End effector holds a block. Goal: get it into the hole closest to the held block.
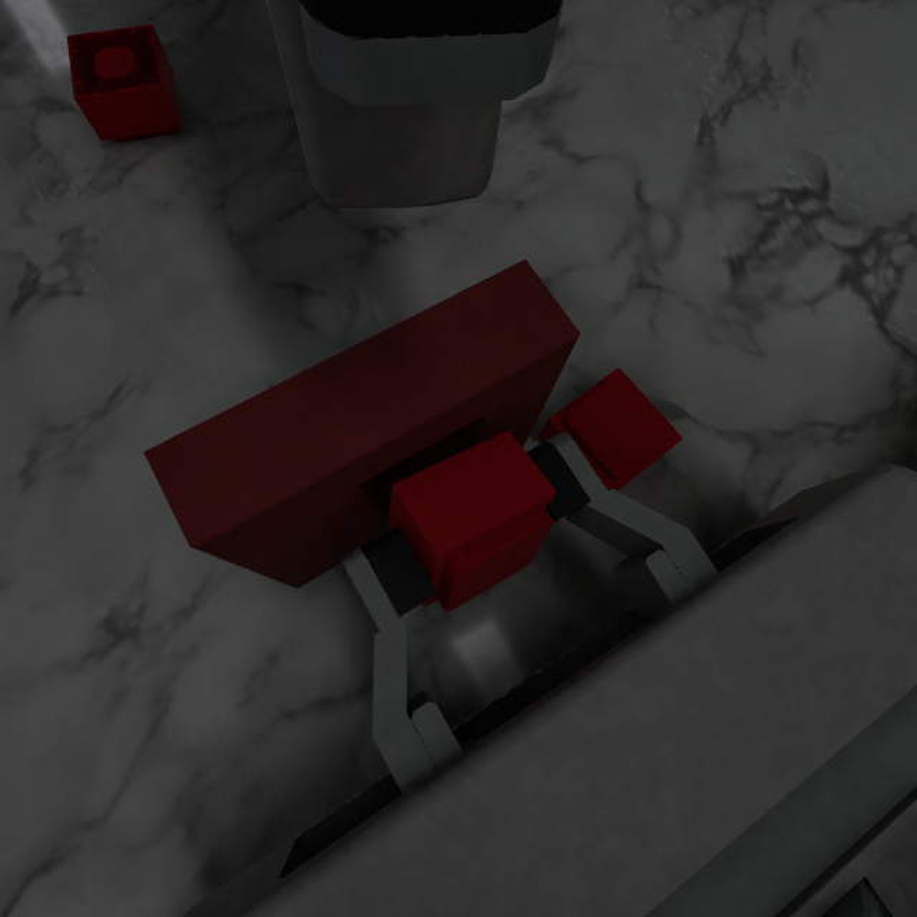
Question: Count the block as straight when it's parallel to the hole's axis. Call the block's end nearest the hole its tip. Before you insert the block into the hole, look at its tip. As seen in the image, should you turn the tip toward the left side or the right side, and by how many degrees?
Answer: The right side, 2.6 degrees
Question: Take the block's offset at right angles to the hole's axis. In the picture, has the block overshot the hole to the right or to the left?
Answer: It has overshot to the right.
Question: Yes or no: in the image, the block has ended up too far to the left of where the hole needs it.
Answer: No
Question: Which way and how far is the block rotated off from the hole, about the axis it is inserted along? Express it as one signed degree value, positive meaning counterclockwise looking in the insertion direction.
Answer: -12.7°
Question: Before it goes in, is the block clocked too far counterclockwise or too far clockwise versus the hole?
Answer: clockwise
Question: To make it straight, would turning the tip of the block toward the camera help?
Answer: Yes
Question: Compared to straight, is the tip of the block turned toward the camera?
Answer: No
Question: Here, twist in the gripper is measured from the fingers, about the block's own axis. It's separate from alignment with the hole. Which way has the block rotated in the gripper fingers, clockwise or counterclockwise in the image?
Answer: Clockwise
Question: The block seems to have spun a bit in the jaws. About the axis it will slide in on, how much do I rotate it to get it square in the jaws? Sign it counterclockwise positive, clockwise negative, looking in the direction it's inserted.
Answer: 10.0°
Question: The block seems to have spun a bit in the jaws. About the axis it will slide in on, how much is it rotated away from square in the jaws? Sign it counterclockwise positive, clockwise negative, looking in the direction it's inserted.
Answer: -10.0°
